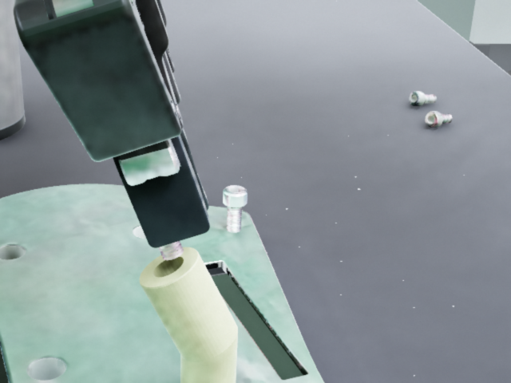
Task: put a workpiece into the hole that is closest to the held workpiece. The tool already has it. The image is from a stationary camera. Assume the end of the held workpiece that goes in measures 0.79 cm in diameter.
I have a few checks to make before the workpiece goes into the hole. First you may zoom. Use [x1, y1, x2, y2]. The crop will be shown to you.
[120, 220, 220, 320]
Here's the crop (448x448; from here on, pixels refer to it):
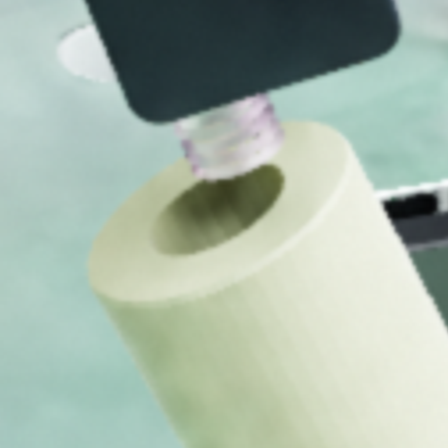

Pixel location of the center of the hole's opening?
(216, 208)

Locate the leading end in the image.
(237, 151)

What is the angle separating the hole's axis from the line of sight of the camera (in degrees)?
64

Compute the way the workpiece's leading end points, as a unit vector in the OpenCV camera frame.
[0.31, 0.86, 0.41]

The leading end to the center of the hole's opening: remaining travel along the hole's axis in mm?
3.3 mm

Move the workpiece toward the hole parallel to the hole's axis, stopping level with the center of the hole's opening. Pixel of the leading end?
(256, 184)

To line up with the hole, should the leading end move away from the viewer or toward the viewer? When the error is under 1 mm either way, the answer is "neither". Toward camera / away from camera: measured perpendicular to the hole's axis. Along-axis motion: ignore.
neither

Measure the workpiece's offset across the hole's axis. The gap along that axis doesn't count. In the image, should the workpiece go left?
Yes

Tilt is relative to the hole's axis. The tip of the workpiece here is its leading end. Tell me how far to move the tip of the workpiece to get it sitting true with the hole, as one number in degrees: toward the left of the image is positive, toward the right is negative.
-5°

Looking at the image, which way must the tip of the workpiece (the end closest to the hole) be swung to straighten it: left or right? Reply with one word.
right
